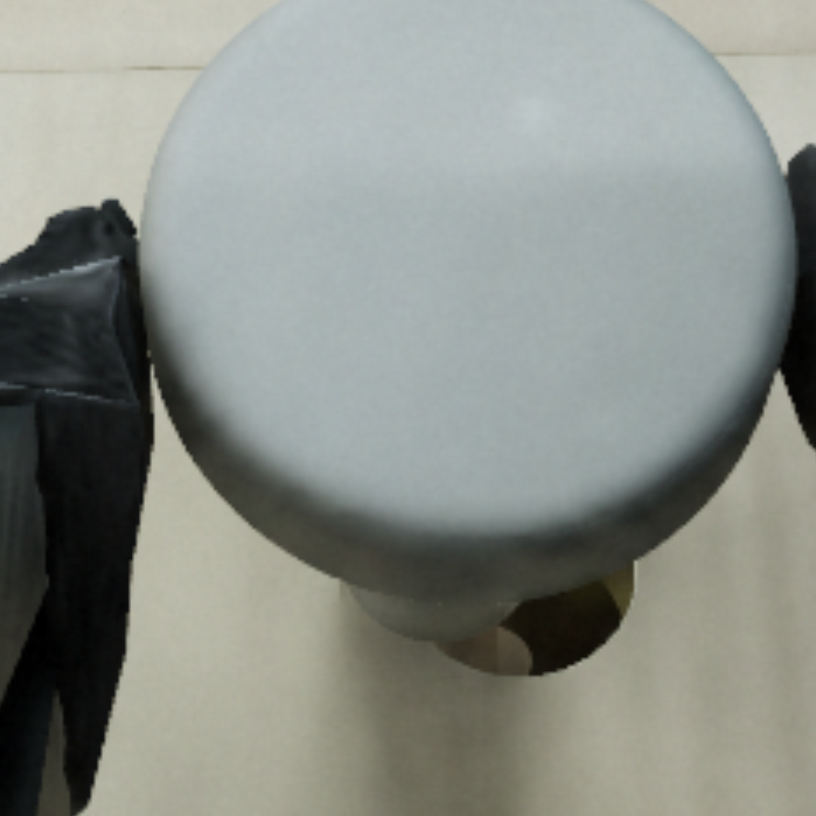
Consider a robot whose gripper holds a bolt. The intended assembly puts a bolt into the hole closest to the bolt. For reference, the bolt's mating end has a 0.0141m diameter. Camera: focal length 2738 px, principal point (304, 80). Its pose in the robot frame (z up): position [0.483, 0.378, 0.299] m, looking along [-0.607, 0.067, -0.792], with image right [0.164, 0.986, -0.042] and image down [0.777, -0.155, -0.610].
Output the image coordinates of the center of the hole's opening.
(516, 566)
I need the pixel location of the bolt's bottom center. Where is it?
(437, 545)
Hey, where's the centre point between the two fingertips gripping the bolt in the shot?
(456, 226)
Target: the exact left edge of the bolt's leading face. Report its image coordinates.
(337, 542)
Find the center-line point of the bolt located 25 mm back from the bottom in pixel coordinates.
(449, 425)
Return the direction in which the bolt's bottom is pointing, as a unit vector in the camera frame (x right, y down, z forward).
[0.01, 0.44, 0.90]
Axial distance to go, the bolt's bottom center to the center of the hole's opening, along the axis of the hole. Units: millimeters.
2.2 mm
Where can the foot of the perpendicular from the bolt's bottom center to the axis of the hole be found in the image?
(516, 551)
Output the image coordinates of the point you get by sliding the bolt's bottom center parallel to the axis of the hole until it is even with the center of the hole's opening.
(437, 561)
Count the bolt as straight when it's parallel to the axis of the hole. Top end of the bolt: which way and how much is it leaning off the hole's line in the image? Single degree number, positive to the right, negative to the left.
2°
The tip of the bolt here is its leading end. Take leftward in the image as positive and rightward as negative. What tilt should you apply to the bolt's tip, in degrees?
-2°
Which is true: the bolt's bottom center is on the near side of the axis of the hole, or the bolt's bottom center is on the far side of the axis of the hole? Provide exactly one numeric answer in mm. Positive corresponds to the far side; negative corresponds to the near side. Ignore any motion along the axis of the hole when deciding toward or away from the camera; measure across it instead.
0.3
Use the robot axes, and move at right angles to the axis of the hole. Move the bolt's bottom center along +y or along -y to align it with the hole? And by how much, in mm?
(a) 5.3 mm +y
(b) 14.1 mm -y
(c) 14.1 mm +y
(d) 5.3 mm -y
a
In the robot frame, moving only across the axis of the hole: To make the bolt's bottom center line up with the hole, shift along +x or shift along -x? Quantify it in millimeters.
1.4 mm +x
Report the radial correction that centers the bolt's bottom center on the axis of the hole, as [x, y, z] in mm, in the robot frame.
[1.4, 5.3, 0.0]
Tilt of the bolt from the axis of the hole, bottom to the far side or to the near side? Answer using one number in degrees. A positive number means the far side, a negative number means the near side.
11
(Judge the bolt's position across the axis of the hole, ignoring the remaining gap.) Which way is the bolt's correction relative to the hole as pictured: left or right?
Right
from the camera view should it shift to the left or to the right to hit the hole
to the right
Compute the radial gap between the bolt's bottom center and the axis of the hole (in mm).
5.4
